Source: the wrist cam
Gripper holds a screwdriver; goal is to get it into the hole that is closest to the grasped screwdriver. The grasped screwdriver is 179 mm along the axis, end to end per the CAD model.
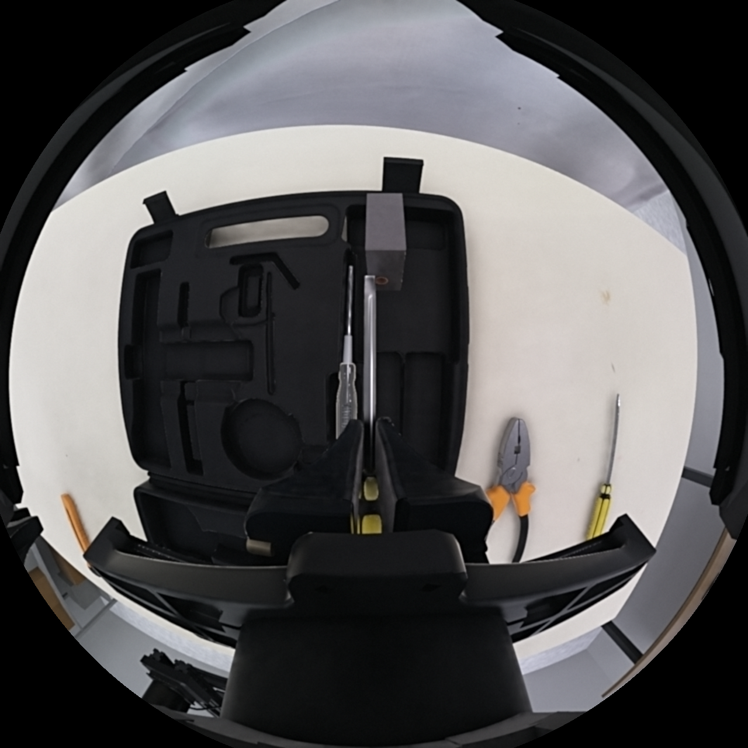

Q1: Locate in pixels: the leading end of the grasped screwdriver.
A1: (370, 276)

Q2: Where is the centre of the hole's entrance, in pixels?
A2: (381, 280)

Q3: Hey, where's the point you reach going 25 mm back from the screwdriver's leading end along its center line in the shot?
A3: (369, 328)

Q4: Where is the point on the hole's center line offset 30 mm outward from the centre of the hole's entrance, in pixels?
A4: (381, 339)

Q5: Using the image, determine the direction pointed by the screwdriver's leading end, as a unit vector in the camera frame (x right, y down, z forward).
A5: [0.00, -1.00, 0.03]

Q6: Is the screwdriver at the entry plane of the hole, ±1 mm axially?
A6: Yes

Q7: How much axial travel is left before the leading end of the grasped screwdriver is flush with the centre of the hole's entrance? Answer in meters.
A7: 0.0005 m

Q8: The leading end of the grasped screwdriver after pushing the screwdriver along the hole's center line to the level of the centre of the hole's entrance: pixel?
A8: (370, 275)

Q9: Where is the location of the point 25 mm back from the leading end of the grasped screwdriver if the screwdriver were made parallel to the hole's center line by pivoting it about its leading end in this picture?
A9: (369, 325)

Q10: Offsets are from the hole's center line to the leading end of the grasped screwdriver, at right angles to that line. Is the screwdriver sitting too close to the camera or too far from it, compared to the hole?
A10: Too close

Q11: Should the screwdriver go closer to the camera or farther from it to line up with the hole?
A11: Farther

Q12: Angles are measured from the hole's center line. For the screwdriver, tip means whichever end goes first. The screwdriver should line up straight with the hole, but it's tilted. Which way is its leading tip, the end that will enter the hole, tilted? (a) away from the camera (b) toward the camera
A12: b

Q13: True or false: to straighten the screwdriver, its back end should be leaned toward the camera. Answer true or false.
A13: true
